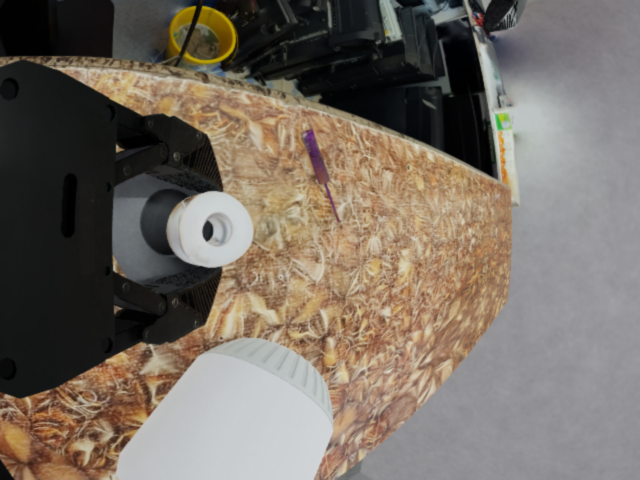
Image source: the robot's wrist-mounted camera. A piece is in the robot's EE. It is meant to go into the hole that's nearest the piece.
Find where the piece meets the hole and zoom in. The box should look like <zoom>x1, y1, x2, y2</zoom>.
<zoom>70, 110, 270, 310</zoom>
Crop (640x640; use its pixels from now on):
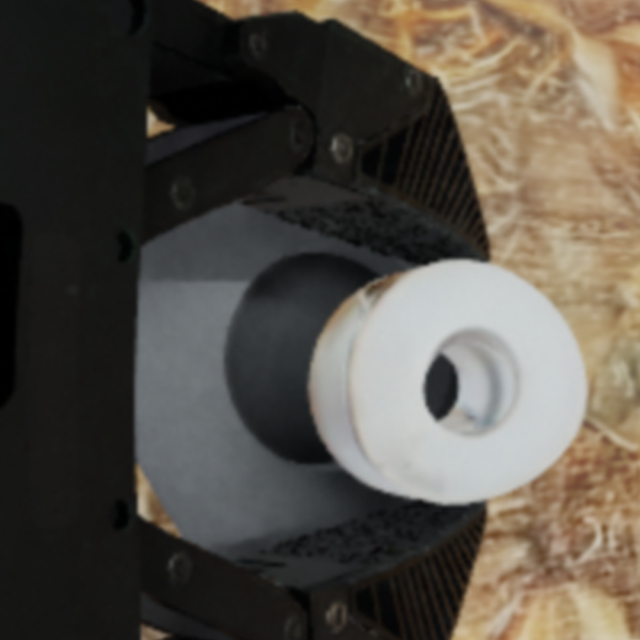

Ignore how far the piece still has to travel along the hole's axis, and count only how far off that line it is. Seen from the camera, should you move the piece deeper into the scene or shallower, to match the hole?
Shallower

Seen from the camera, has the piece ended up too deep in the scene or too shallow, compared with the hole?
Too deep

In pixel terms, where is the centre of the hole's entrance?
[341, 360]

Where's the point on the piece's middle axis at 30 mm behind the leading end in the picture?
[472, 388]

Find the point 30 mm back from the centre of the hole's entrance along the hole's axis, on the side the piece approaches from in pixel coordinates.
[380, 357]

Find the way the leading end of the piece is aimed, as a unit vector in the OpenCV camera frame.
[-0.68, -0.03, 0.73]

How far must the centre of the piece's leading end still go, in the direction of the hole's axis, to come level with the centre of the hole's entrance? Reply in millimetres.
Can't tell exactly at this size: probably 0 to 9 mm. A closer look would help.

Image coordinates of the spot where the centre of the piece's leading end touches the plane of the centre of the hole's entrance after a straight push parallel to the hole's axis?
[416, 387]

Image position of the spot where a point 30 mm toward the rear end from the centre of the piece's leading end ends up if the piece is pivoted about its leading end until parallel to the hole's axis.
[472, 388]
